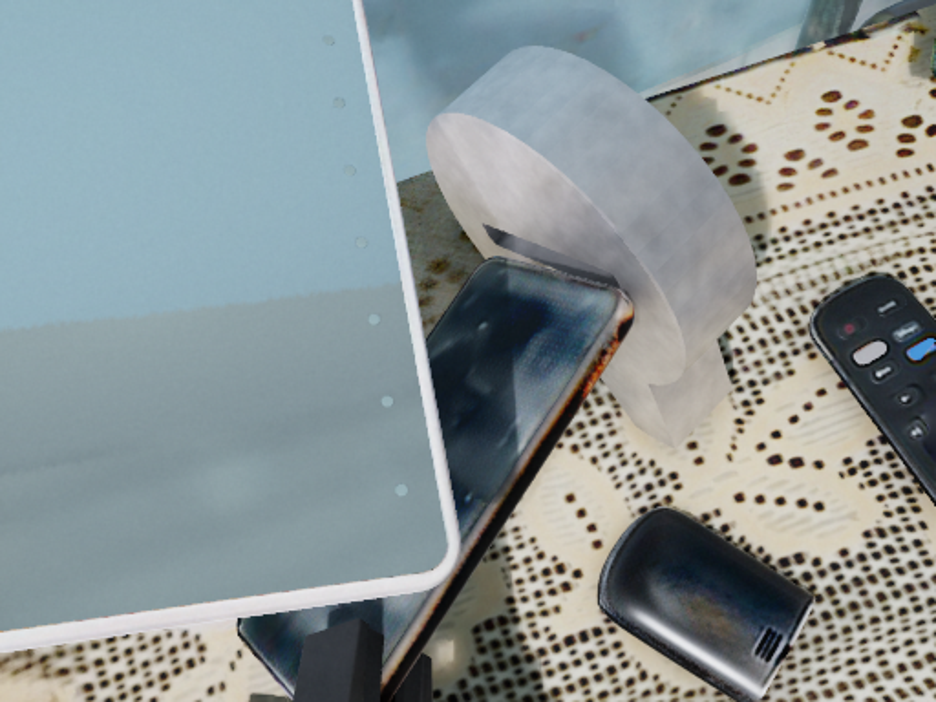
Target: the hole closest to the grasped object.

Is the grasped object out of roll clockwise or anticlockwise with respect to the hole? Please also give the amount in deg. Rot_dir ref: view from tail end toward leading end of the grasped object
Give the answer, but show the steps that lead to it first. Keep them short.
Across its leading end, its midline runs from (553,267) to (568,283)
Matched to the hole, that would run from (553,267) to (568,283)
So it's rolled about 0°
Answer: 0°
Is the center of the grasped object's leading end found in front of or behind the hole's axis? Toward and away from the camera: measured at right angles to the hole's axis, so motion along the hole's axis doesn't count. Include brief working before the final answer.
Leading end at (560,275), hole at (547,257)
Gap along the axis ≈ 3.6 mm
Pushed straight in, it lands at (567,268)
Its miss has a component of 6.7 px toward the viewer
Scale that way ≈ 0.92 px/mm
Offset = 6.7 / 0.92 = 7.3 mm
Answer: In front
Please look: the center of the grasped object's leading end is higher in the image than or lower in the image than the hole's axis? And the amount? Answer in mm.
Lower, 7.9 mm
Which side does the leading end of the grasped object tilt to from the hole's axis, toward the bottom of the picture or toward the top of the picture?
Up
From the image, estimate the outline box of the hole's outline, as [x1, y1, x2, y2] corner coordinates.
[484, 225, 622, 294]
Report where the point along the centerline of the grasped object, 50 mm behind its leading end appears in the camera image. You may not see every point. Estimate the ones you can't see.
(482,391)
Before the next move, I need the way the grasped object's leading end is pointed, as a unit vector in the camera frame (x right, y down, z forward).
[0.55, -0.82, 0.16]
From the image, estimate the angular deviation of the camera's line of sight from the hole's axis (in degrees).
71°
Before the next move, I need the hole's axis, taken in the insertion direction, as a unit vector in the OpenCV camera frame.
[0.71, -0.67, 0.20]
